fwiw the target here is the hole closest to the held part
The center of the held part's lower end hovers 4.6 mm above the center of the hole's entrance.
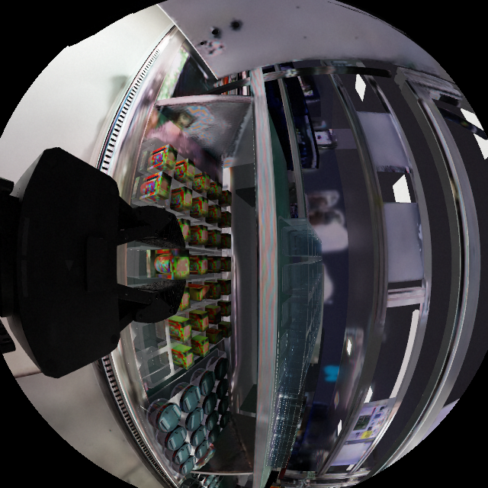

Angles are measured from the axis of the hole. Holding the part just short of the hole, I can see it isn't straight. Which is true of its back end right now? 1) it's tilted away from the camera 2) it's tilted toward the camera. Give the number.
2
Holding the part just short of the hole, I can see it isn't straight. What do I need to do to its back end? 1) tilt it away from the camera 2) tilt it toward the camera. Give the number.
1
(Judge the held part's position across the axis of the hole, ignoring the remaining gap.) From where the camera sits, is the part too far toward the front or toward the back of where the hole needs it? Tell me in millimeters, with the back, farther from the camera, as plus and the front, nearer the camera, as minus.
+4.8 mm
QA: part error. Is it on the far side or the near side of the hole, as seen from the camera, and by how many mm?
Far side, 4.8 mm
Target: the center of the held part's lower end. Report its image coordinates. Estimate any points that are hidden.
[156, 263]
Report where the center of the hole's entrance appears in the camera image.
[151, 263]
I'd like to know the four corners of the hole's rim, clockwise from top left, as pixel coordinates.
[139, 245], [163, 248], [162, 278], [139, 279]
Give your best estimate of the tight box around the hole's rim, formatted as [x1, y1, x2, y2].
[139, 245, 163, 279]
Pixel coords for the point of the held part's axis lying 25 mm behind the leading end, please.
[167, 263]
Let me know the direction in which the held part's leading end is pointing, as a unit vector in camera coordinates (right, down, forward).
[-0.86, 0.06, 0.51]
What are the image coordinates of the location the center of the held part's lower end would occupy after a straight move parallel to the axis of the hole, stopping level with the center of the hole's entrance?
[154, 263]
